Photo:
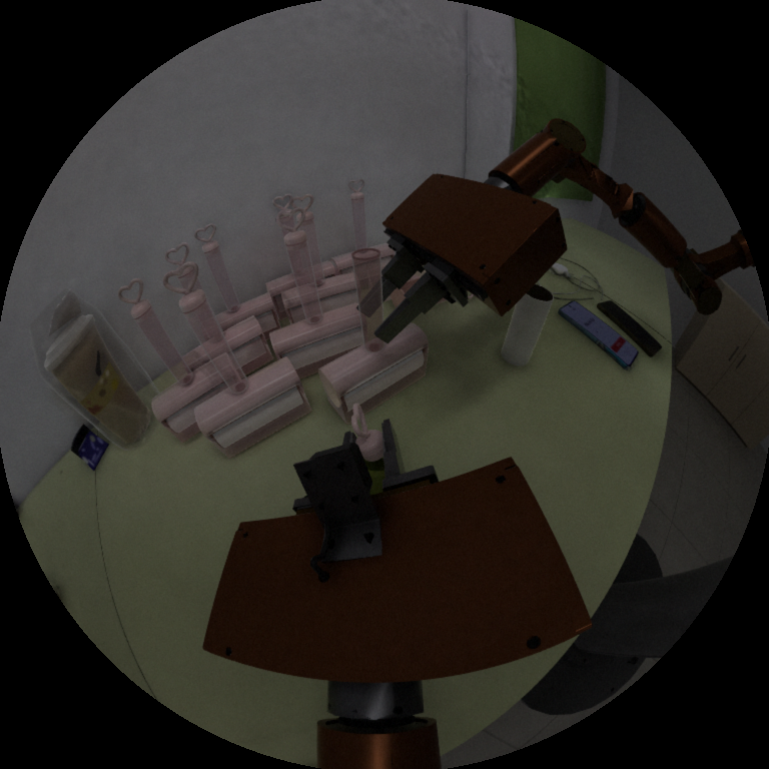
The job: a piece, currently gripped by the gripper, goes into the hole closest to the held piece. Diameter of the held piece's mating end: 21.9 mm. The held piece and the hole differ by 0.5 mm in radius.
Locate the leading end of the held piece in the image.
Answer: (375, 452)
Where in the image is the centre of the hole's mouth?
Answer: (376, 463)
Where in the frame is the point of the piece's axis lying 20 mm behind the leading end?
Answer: (364, 432)
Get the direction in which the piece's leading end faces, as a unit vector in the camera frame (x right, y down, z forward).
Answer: [0.35, 0.83, 0.43]
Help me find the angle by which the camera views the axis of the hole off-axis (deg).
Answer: 63
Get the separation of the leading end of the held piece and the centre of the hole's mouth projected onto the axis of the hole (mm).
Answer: 11.3
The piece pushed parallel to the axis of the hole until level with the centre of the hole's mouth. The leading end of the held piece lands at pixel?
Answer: (375, 465)
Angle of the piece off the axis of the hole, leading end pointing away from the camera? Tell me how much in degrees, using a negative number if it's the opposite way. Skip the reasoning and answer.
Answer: +17
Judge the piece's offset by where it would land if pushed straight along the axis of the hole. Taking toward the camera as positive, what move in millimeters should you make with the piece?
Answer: -3.1 mm
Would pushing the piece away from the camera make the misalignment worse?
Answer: No
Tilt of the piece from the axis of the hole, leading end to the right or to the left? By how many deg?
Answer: 22 deg right
